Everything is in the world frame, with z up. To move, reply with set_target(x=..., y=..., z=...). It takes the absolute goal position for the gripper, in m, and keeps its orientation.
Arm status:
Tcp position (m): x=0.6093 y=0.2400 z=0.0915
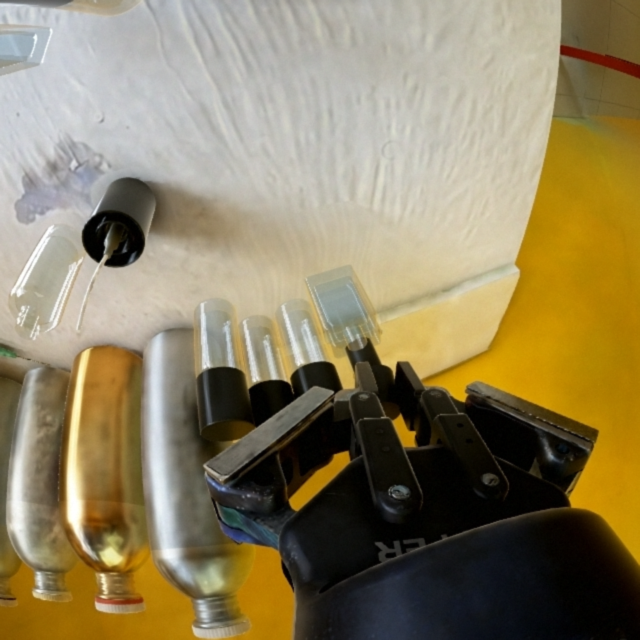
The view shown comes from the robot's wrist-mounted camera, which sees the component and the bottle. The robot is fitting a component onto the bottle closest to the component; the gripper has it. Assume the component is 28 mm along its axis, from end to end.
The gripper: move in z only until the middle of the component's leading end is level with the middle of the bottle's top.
set_target(x=0.6093, y=0.2400, z=0.0682)

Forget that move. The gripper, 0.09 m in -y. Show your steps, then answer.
Now at x=0.6093 y=0.2400 z=0.0915
Move by x=0.0000 y=-0.0900 z=0.0000
x: 0.6093 + 0.0000 = 0.6093
y: 0.2400 - 0.0900 = 0.1500
z: 0.0915 + 0.0000 = 0.0915
So: set_target(x=0.6093, y=0.1500, z=0.0915)
